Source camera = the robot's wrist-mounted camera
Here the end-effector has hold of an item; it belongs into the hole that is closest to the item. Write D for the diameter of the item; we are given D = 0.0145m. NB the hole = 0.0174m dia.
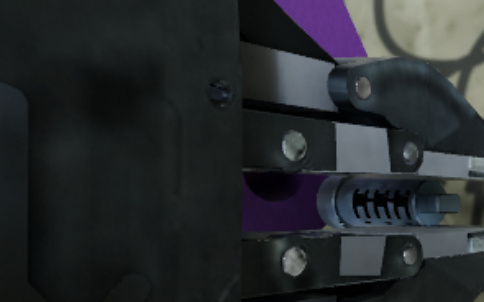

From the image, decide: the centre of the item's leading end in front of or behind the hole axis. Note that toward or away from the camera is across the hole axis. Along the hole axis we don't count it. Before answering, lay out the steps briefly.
Leading end at (340, 201), hole at (275, 167)
Gap along the axis ≈ 14.3 mm
Pushed straight in, it lands at (290, 199)
Its miss has a component of 14.7 px away from the viewer
Scale that way ≈ 3.53 px/mm
Offset = 14.7 / 3.53 = 4.2 mm
So: behind
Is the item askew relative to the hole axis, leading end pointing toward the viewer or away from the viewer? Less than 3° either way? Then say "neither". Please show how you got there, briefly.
If it were straight, the item would be seen about 48° from end-on
It's seen about 46° from end-on
Its tail end leans 48 - 46 = 2° toward the viewer, so its leading end points away from the viewer
So: neither
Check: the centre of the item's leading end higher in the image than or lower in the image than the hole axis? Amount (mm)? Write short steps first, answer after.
Leading end at (340, 201), hole at (275, 167)
Gap along the axis ≈ 14.3 mm
Pushed straight in, it lands at (290, 199)
Its miss has a component of 32.0 px toward the bottom of the picture
Scale that way ≈ 3.93 px/mm
Offset = 32.0 / 3.93 = 8.1 mm
So: lower, 8.1 mm
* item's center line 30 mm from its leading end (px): (446, 203)
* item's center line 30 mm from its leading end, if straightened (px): (449, 204)
